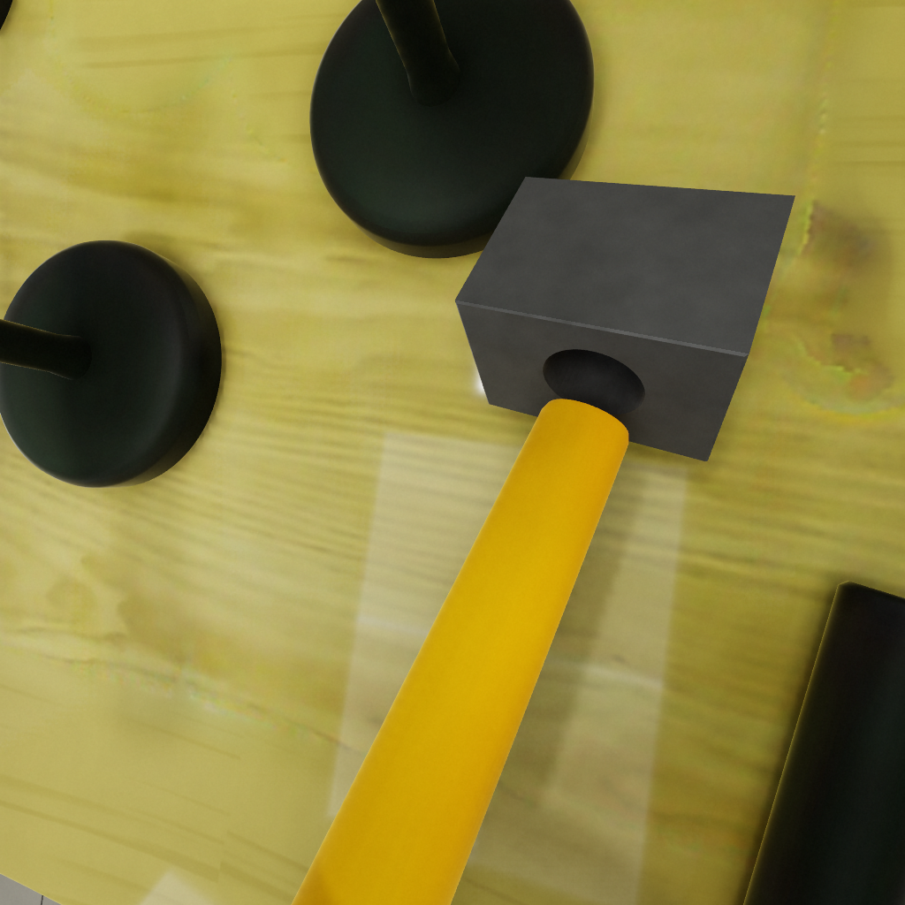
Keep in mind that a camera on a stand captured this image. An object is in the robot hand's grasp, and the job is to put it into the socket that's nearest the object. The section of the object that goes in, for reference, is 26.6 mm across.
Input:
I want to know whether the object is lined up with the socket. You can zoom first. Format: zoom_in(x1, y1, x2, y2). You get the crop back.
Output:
zoom_in(330, 290, 840, 800)
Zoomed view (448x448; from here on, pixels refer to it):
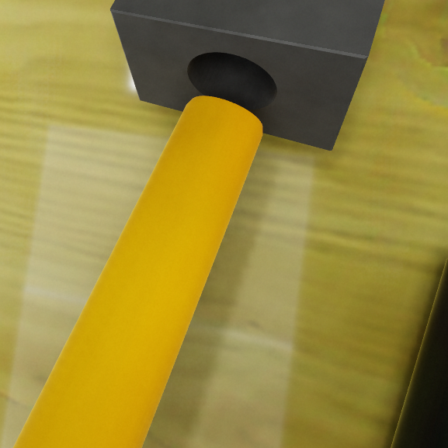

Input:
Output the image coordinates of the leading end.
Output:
(226, 113)

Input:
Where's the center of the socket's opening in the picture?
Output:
(230, 82)

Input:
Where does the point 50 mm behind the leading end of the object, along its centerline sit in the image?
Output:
(159, 264)

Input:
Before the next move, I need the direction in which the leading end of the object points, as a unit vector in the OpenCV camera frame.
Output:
[0.44, -0.88, 0.20]

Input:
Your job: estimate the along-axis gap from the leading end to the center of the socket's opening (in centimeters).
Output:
0.7 cm

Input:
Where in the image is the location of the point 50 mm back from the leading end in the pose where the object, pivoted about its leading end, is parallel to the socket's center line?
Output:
(165, 264)

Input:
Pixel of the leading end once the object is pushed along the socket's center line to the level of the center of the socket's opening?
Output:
(234, 95)

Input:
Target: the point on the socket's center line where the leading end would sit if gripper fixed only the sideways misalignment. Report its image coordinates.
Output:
(222, 101)

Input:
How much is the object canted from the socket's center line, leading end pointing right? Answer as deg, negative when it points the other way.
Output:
2

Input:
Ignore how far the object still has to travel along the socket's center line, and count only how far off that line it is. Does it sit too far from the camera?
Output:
Yes.

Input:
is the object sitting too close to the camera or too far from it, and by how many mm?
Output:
too far from the camera, 6 mm

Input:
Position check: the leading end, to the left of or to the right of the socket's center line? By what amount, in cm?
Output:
right, 0.2 cm

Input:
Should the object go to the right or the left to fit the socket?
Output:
It should go to the left.

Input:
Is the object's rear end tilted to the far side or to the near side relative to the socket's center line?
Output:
far side

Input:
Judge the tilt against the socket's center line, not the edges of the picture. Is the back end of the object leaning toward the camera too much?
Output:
No

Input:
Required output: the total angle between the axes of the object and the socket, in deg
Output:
9°
